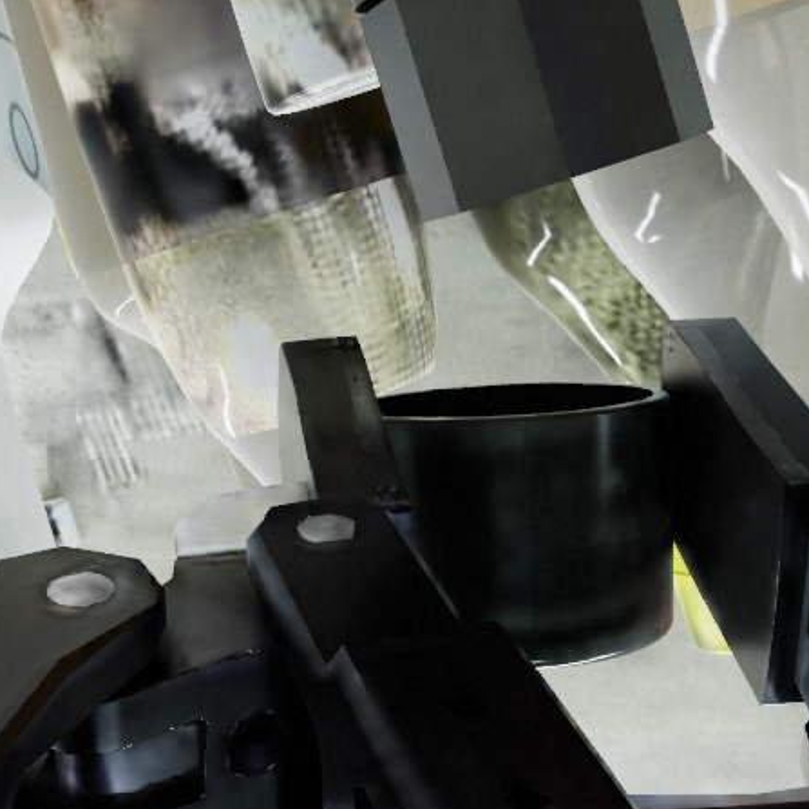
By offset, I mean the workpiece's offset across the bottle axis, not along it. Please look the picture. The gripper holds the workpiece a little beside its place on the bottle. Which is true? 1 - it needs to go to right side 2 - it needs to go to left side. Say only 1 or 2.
1
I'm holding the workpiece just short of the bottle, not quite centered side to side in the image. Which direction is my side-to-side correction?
Rightward.
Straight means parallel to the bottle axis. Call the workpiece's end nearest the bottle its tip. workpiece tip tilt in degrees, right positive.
14
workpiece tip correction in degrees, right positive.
-14
